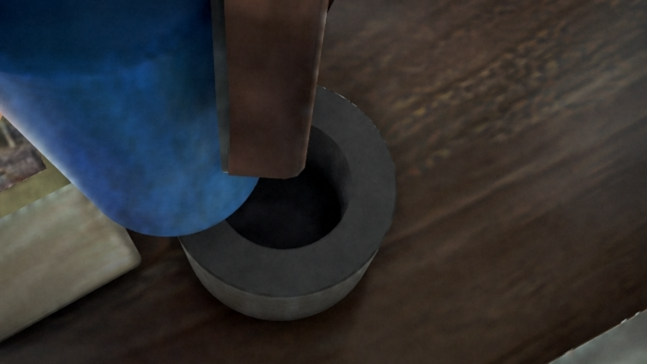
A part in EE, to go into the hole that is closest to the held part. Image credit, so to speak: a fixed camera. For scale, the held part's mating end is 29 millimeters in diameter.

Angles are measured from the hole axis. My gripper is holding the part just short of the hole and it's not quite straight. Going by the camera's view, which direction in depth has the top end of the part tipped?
Toward the camera
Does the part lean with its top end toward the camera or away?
toward
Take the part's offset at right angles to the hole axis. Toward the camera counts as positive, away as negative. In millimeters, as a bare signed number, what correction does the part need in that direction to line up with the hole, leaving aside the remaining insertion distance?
-6.6
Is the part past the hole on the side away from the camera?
No
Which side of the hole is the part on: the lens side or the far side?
the lens side
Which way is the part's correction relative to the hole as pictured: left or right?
Right
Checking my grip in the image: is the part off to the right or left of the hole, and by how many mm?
Left, 19.0 mm
